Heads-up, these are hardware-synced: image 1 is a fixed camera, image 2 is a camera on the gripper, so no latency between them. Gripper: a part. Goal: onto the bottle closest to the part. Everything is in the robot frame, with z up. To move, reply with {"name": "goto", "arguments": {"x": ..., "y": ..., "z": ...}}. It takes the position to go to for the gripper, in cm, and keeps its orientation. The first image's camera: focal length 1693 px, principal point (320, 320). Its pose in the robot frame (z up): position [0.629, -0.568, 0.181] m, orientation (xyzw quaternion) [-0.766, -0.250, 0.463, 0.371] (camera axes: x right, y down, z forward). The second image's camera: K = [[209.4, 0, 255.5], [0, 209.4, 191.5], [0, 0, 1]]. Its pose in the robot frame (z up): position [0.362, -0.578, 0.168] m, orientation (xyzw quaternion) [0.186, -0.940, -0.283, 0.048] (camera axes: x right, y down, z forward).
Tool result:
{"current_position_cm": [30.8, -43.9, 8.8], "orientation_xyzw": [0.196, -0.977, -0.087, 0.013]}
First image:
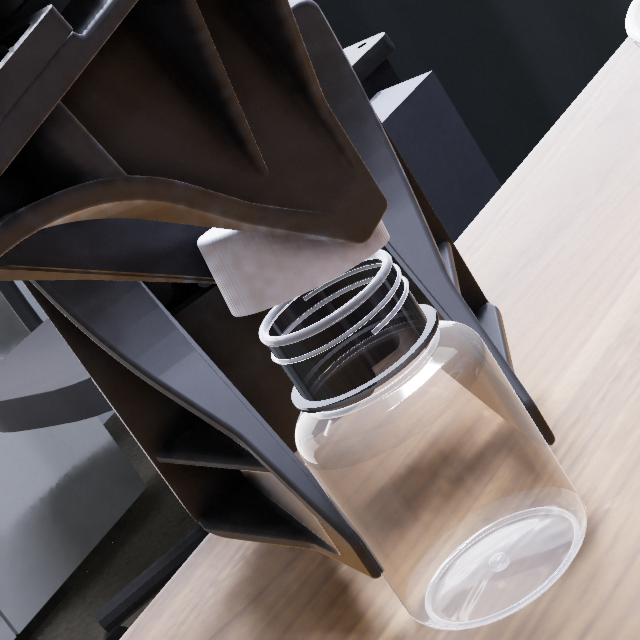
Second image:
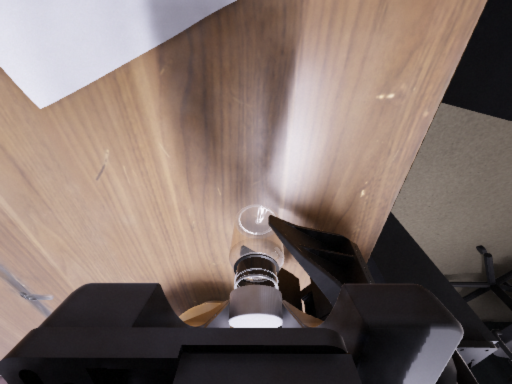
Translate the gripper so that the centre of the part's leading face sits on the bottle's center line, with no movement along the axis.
{"name": "goto", "arguments": {"x": 30.9, "y": -43.9, "z": 8.8}}

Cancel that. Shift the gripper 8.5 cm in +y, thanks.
{"name": "goto", "arguments": {"x": 30.8, "y": -35.4, "z": 8.8}}

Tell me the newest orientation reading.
[0.196, -0.977, -0.087, 0.013]
